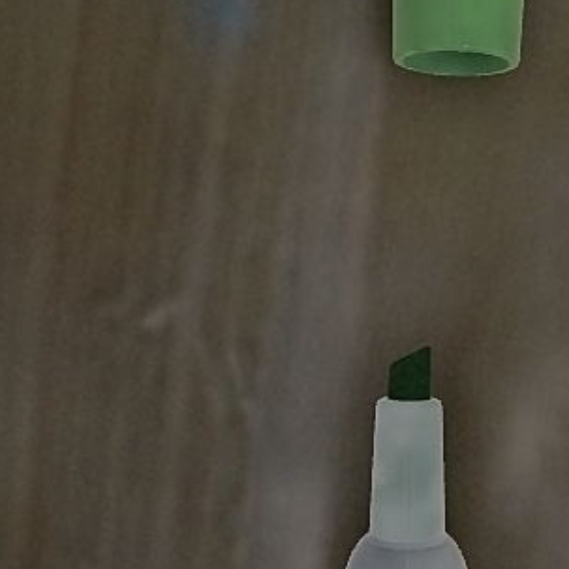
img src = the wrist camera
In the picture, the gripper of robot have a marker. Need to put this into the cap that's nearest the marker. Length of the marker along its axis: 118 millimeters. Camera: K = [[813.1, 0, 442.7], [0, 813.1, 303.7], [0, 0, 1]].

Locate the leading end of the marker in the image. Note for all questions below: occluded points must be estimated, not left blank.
(417, 345)
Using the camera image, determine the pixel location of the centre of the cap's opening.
(456, 63)
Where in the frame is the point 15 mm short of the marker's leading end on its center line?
(415, 468)
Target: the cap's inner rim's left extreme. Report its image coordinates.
(401, 61)
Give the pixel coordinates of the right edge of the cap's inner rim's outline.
(510, 65)
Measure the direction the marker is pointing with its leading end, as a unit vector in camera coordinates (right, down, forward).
[0.02, -1.00, -0.01]
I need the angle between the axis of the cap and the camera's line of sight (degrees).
78
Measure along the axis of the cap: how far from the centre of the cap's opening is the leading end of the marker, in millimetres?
34.8 mm
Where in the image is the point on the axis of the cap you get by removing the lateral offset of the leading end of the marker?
(447, 341)
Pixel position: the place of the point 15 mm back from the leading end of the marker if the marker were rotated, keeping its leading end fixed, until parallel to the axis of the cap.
(413, 466)
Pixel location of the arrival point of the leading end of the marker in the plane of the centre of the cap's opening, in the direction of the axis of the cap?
(426, 53)
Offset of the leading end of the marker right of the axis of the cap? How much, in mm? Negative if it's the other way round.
-3.7
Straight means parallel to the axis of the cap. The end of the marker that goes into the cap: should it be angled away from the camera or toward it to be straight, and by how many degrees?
Toward the camera, 4°
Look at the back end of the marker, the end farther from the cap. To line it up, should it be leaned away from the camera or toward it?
Away
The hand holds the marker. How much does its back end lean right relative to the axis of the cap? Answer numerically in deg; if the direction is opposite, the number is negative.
1
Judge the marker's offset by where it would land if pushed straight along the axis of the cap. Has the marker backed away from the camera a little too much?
No
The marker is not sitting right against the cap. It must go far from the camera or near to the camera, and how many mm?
Far from the camera, by 4.6 mm.
